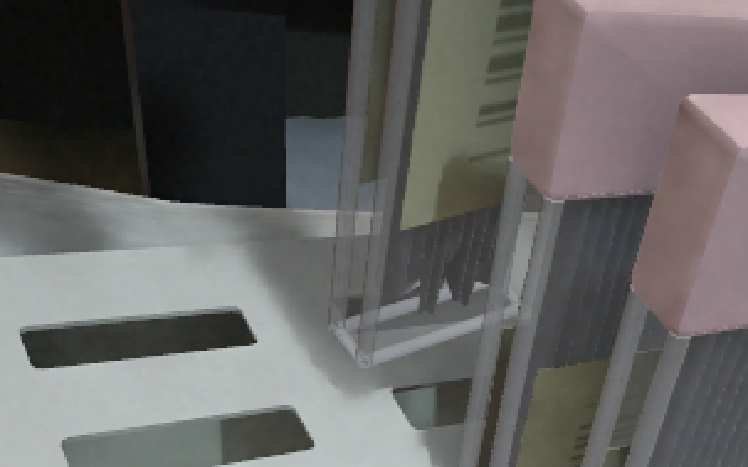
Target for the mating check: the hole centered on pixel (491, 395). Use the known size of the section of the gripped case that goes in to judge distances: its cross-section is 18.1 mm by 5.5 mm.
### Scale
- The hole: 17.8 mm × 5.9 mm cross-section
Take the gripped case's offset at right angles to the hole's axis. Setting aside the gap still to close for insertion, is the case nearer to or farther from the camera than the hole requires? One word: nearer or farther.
farther

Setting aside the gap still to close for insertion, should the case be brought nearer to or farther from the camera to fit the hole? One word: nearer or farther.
nearer

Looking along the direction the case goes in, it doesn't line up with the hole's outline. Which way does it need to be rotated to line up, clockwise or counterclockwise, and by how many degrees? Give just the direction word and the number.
clockwise 12

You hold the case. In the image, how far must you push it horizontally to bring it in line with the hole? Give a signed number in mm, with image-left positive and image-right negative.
-5.9 mm

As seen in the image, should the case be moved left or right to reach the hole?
Right

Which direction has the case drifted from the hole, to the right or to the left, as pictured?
It has drifted to the left.

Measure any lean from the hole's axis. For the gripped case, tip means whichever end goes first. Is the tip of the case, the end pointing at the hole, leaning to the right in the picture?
No

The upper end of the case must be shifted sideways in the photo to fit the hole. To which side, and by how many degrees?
Left, 3°

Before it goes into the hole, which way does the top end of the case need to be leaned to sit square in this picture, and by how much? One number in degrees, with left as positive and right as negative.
3°

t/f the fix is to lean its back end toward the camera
false

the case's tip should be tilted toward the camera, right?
yes
